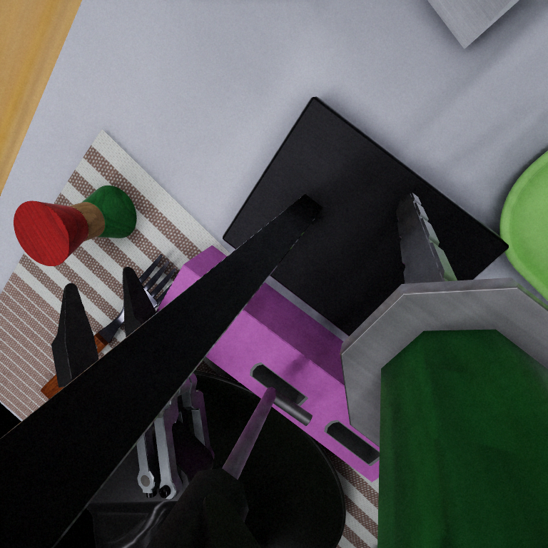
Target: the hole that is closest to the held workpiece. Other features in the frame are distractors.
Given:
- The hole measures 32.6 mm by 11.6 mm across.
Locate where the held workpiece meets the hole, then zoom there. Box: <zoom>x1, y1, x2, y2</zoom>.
<zoom>120, 228, 440, 548</zoom>
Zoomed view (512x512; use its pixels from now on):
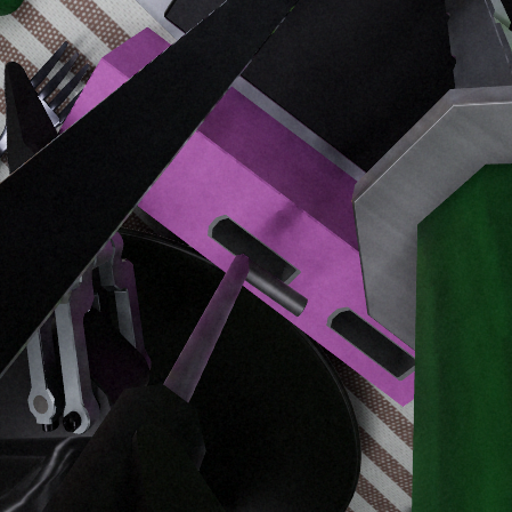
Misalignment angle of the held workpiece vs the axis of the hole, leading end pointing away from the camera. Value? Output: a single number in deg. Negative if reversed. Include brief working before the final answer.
If it were straight, the held workpiece would be seen about 43° from end-on
It's seen about 22° from end-on
Its rear end leans 43 - 22 = 21° nearer to the camera, so its leading end points further from the camera
Answer: 21
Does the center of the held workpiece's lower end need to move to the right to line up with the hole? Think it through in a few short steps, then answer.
Leading end at (269, 280), hole at (251, 251)
Gap along the axis ≈ 16.9 mm
Pushed straight in, it lands at (280, 248)
Its miss has a component of 25.6 px to the right
Scale that way ≈ 2.81 px/mm
Offset = 25.6 / 2.81 = 9.1 mm
Answer: no
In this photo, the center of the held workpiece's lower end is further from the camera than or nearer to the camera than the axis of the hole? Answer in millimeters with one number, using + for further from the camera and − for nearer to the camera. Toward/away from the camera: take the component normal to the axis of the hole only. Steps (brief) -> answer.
Leading end at (269, 280), hole at (251, 251)
Gap along the axis ≈ 16.9 mm
Pushed straight in, it lands at (280, 248)
Its miss has a component of 14.3 px nearer to the camera
Scale that way ≈ 2.2 px/mm
Offset = 14.3 / 2.2 = 6.5 mm
Answer: -6.5
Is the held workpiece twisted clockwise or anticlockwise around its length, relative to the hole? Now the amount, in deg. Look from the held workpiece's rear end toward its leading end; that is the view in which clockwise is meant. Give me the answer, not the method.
anticlockwise, 6 degrees
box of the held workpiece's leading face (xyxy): [233, 252, 306, 308]
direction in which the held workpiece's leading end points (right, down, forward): [0.17, -0.03, 0.99]
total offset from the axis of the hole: 11.2 mm
